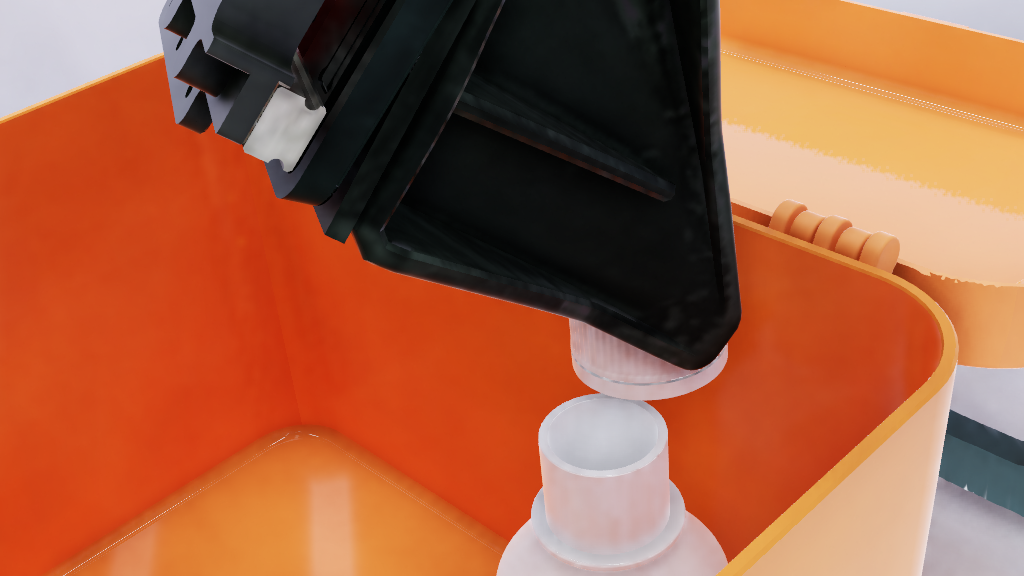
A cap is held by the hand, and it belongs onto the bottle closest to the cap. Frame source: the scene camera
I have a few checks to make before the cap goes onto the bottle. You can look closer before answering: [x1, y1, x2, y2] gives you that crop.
[430, 146, 860, 576]
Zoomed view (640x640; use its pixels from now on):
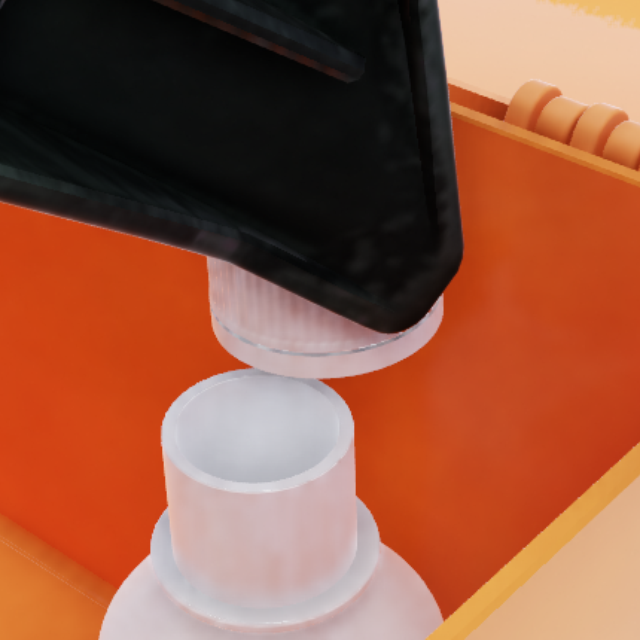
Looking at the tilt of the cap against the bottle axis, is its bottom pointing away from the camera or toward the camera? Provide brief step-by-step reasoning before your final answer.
If it were straight, the cap would be seen about 53° from end-on
It's seen about 56° from end-on
Its top leans 56 - 53 = 3° away from the camera, so its bottom points toward the camera
=> Toward
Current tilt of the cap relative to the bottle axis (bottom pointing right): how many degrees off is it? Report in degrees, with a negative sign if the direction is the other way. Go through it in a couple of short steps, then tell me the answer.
Bottom at (326, 312)
10 mm back along its center line: (321, 242)
If it were straight, that would be at (324, 245)
The difference has a component of 2.5 px left
At about 8.43 px/mm, that's 2.5 / 8.43 = 0.3 mm
Its top leans asin(0.3 / 10) = 2° that way, so its bottom points right
=> +2
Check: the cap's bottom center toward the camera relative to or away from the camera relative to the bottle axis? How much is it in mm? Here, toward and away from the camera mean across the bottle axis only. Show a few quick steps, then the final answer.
Bottom at (326, 312), bottle at (256, 427)
Gap along the axis ≈ 6.8 mm
Pushed straight on, it lands at (328, 356)
Its miss has a component of 67.5 px away from the camera
Scale that way ≈ 5.23 px/mm
Offset = 67.5 / 5.23 = 12.9 mm
=> Away, 12.9 mm
